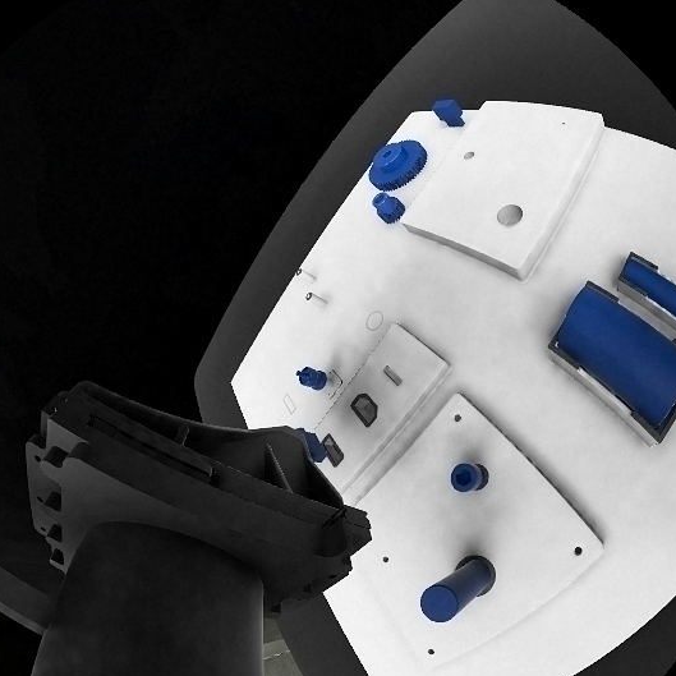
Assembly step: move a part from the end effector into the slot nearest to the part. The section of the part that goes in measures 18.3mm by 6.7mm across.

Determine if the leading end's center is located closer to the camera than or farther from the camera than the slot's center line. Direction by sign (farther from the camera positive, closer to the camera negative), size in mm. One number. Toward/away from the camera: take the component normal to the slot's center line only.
-9.8
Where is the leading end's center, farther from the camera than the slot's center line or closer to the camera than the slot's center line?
Closer
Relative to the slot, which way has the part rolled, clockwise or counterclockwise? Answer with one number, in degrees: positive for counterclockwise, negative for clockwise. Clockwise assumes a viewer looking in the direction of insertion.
-3
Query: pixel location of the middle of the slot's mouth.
[331, 450]
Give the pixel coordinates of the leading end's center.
[318, 447]
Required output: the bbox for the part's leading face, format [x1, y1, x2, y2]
[309, 433, 327, 462]
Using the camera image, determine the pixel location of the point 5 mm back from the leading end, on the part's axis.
[311, 447]
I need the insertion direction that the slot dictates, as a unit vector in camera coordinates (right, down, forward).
[0.73, 0.24, 0.63]
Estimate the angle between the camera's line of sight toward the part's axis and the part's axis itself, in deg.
47
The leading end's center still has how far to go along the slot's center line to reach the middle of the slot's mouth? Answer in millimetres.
21.9 mm
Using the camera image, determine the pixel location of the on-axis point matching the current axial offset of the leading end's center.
[307, 446]
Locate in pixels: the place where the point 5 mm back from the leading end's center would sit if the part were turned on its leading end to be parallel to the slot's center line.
[311, 446]
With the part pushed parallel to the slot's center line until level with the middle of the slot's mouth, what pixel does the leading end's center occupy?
[342, 451]
